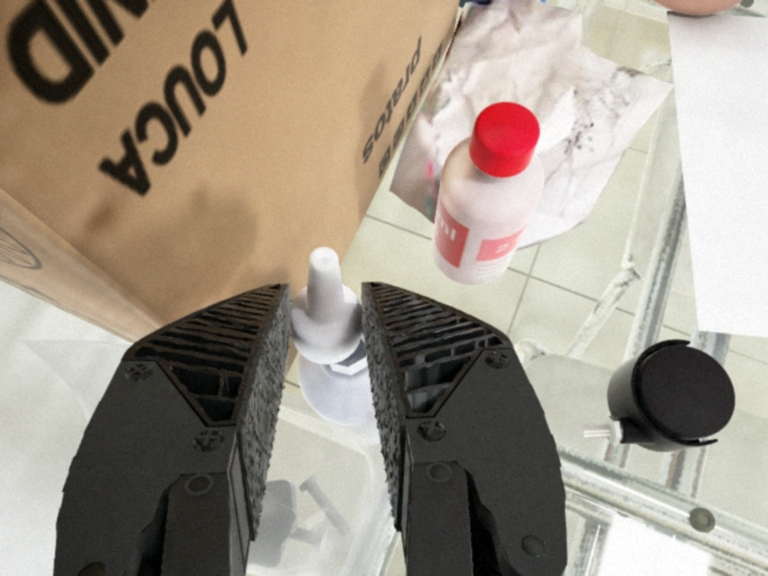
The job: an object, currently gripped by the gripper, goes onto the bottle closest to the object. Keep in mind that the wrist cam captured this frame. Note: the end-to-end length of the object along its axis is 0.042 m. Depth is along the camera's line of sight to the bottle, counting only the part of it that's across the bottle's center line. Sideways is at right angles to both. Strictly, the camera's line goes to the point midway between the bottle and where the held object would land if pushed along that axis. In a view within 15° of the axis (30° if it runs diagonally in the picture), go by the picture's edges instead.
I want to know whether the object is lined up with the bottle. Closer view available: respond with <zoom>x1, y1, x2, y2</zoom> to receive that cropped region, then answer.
<zoom>260, 240, 450, 430</zoom>
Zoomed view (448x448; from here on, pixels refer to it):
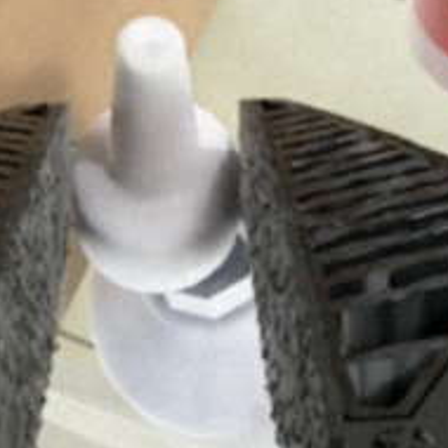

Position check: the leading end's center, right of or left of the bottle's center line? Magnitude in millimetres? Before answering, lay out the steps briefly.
Leading end at (157, 217), bottle at (200, 239)
Gap along the axis ≈ 4.8 mm
Pushed straight on, it lands at (162, 228)
Its miss has a component of 32.3 px left
Scale that way ≈ 8.27 px/mm
Offset = 32.3 / 8.27 = 3.9 mm
Answer: Left, 3.9 mm

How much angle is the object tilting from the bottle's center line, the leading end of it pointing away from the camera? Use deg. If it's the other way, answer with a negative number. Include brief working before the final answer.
Leading end at (157, 217)
30 mm back along its center line: (152, 102)
If it were straight, that would be at (122, 131)
The difference has a component of 17.5 px farther from the camera
At about 9.49 px/mm, that's 17.5 / 9.49 = 1.8 mm
Its rear end leans asin(1.8 / 30) = 3° that way, so its leading end points closer to the camera
Answer: -3

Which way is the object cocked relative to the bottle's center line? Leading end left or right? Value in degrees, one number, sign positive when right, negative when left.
-7

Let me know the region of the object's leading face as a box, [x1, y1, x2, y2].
[75, 143, 239, 296]

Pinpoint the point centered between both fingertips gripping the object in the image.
(156, 134)

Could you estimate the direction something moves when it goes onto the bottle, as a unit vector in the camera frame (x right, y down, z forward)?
[0.02, 0.36, 0.93]

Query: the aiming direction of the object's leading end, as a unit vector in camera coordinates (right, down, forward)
[-0.07, 0.45, 0.89]

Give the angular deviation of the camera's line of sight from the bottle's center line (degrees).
16 degrees
